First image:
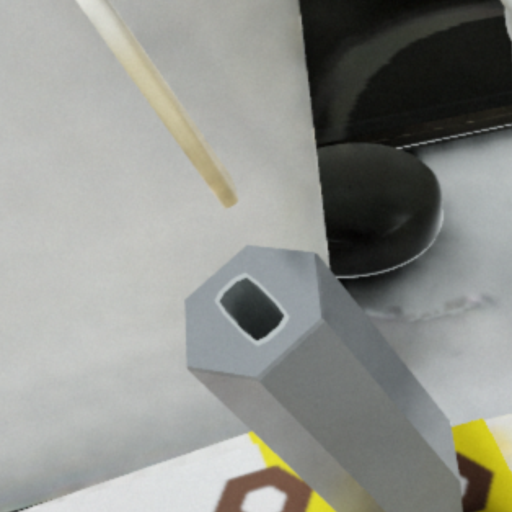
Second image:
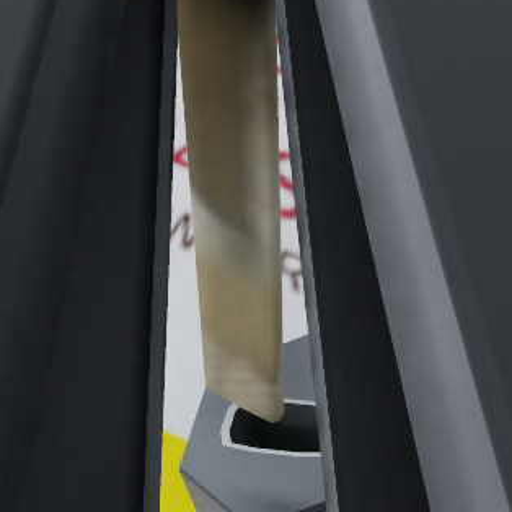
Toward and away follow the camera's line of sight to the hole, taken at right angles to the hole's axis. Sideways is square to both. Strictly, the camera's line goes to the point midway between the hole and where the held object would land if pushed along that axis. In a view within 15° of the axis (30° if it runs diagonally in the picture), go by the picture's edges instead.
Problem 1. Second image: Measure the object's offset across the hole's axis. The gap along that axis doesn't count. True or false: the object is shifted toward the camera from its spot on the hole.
True

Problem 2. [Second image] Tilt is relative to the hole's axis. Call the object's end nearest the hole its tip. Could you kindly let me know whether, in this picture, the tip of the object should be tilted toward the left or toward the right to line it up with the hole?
The tip should be tilted toward the right.

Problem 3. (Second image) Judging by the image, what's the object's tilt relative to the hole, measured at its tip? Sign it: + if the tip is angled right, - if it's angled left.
-9°

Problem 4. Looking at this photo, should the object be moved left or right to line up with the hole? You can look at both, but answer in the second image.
It should be moved right.

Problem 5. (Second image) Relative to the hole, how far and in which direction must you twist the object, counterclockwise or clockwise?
Twist it 15° counterclockwise.

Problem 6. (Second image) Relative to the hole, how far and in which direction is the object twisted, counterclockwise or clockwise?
It's twisted 15° clockwise.

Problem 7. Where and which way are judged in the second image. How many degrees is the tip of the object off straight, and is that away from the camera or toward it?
12°, away from the camera

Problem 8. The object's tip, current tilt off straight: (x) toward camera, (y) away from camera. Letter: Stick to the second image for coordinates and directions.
y
